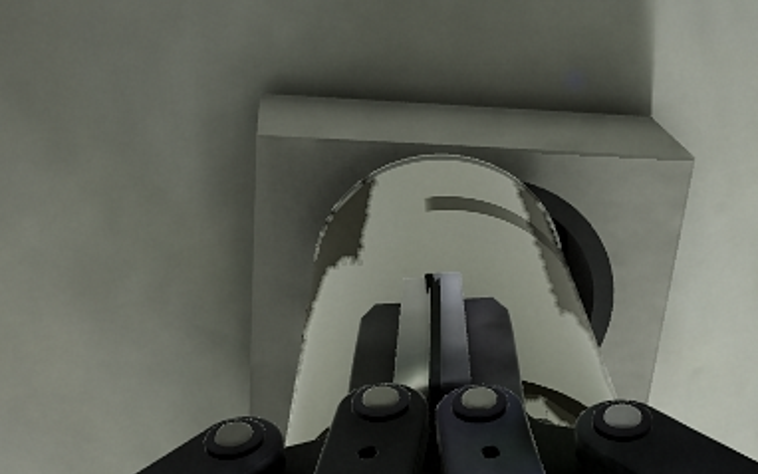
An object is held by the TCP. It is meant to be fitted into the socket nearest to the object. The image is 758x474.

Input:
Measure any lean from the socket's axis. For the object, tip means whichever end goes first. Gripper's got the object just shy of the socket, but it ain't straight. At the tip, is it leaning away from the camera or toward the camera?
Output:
Away
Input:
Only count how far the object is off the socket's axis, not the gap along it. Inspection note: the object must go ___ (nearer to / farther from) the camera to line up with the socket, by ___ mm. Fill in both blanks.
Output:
Farther from, 25.7 mm
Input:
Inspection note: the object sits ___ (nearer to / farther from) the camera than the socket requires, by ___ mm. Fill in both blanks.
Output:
Nearer to, 25.7 mm
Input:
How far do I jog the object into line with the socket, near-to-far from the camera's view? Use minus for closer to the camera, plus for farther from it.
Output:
+25.7 mm
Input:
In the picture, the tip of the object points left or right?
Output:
right
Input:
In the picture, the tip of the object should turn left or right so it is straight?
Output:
left
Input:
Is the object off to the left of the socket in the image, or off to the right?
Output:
It's off to the left.
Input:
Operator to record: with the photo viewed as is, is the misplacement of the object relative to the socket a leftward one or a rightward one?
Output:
Leftward
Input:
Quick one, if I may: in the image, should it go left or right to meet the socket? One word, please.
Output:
right
